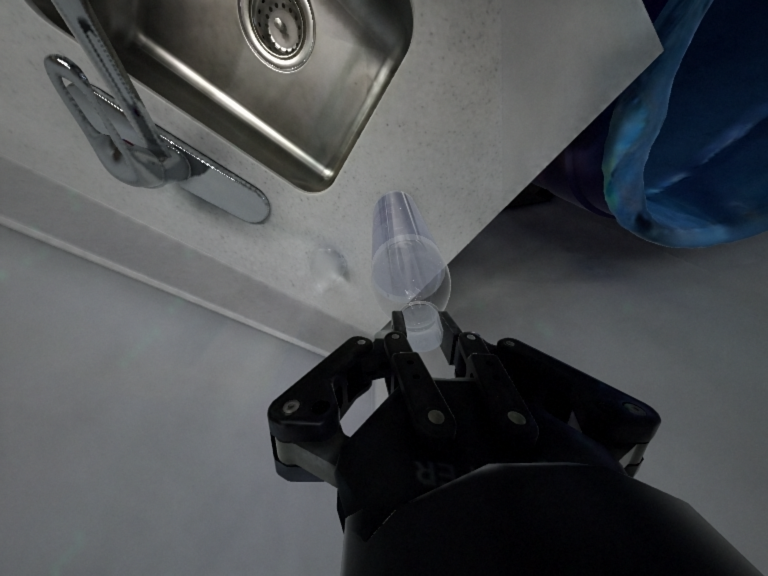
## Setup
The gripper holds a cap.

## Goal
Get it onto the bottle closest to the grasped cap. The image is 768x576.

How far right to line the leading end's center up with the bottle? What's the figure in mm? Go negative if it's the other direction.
0
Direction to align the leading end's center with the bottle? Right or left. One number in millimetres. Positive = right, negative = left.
0
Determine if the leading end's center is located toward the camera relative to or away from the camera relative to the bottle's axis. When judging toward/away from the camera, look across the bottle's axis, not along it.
toward
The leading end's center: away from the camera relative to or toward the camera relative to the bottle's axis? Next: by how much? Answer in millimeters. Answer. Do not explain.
toward, 2 mm
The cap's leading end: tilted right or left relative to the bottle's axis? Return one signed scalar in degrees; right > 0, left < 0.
1
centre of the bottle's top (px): (418, 320)
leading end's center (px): (418, 320)
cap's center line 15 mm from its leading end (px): (421, 335)
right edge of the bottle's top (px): (440, 315)
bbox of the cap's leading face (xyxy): [398, 304, 439, 334]
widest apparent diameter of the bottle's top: 45 px
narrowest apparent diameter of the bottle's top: 32 px
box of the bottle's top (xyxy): [396, 302, 440, 335]
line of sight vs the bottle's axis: 44 degrees
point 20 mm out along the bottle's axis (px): (423, 340)
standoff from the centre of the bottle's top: 2 mm
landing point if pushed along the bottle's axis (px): (418, 318)
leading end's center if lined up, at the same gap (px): (418, 321)
